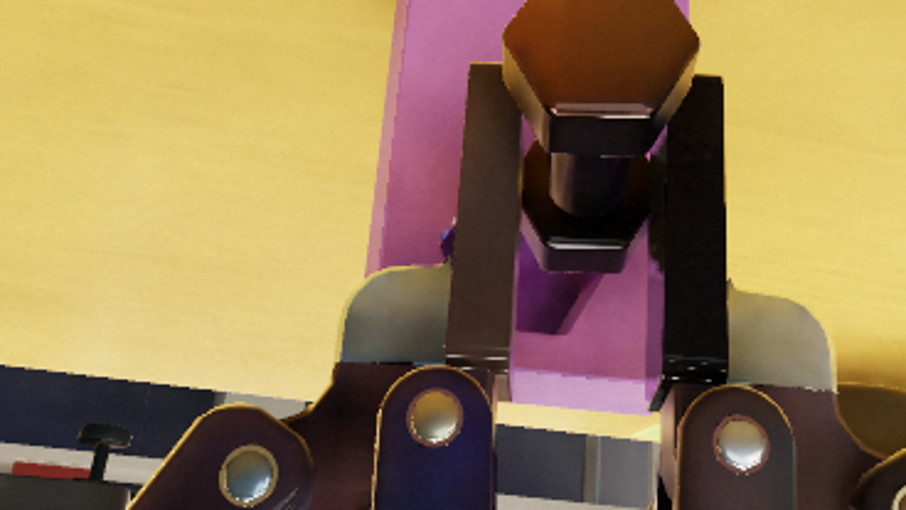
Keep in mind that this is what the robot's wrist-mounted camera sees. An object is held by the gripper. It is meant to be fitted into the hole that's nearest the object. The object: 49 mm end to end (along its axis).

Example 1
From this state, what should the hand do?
Tilt the object's back end 14° right and 3° down in the image, pivoting on its leading end. Move the object 5 mm left. Then push it straight in.
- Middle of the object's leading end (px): (582, 214)
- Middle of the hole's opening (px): (525, 252)
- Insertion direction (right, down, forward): [-0.25, 0.43, 0.87]
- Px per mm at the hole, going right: 6.3
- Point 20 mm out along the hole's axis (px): (560, 208)
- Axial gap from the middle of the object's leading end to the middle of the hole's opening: 14 mm
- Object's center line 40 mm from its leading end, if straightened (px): (684, 97)
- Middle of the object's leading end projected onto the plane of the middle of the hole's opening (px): (557, 244)
